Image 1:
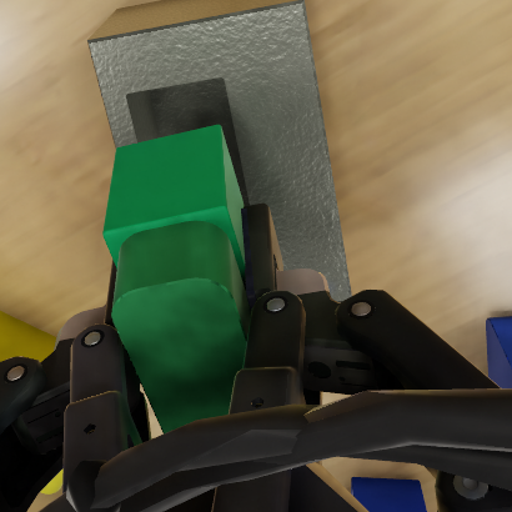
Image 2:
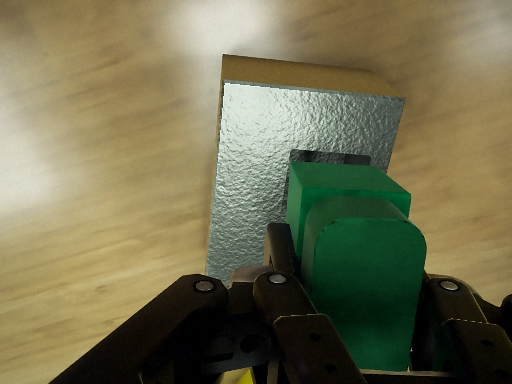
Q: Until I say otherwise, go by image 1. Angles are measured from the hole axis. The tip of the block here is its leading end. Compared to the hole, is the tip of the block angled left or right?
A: Left.
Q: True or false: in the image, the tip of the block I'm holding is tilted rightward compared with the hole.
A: False
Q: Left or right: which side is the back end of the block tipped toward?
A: Right
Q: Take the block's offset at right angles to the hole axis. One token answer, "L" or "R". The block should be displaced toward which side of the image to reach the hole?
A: L
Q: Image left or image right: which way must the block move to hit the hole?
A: Image left
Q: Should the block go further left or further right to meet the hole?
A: left
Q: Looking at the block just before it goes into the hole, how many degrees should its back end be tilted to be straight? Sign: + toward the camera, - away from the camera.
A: +9.0°
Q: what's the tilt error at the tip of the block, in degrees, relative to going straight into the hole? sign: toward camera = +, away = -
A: +9.0°
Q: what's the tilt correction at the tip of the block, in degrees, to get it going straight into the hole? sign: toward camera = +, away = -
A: -9.0°
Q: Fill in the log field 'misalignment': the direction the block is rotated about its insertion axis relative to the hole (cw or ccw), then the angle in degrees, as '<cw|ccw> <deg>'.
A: ccw 2.6
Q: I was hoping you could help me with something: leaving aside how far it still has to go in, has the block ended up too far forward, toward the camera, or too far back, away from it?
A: back
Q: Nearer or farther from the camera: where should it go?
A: nearer
